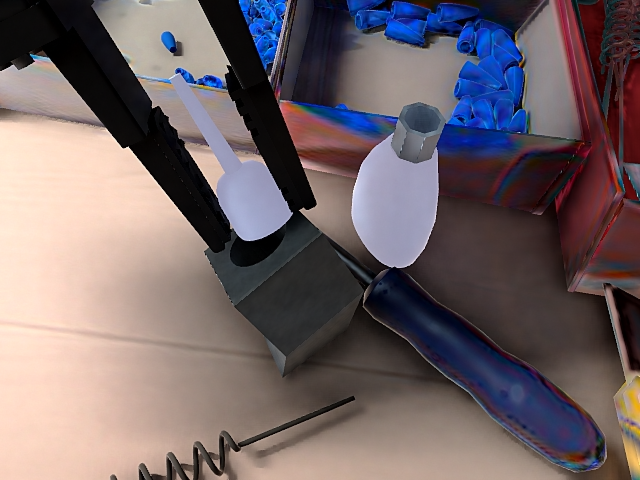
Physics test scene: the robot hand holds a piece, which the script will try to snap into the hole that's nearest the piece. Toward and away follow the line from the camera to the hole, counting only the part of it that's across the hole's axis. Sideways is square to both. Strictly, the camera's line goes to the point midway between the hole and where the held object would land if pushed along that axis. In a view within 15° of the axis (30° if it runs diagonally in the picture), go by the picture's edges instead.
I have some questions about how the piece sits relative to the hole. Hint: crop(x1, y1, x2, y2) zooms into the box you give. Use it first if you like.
crop(50, 20, 370, 340)
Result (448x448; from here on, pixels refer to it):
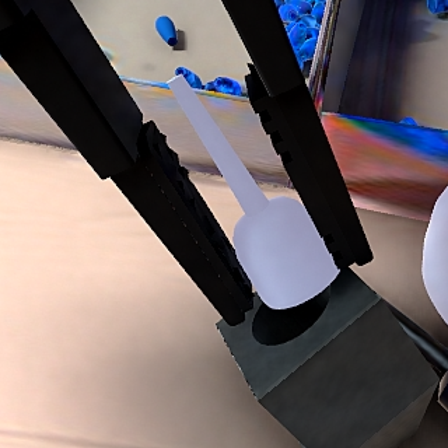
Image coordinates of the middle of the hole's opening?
(290, 308)
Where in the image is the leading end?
(303, 280)
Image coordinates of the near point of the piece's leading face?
(317, 295)
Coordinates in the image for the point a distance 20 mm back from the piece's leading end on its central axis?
(251, 199)
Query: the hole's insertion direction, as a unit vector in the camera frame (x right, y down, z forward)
[0.47, 0.64, 0.61]
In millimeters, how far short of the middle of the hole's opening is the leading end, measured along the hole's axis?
2.5 mm
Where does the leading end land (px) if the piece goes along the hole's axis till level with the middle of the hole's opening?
(310, 288)
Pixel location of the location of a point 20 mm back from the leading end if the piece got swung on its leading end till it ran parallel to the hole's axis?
(245, 209)
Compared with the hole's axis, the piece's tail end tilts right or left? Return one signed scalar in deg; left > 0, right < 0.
-6
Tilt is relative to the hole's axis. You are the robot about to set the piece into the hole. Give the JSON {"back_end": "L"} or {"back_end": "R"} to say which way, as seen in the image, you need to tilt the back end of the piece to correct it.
{"back_end": "L"}
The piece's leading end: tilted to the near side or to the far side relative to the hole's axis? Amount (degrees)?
7° to the near side
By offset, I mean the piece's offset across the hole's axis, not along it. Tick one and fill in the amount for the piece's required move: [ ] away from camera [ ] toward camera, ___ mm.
Toward camera, 1.1 mm
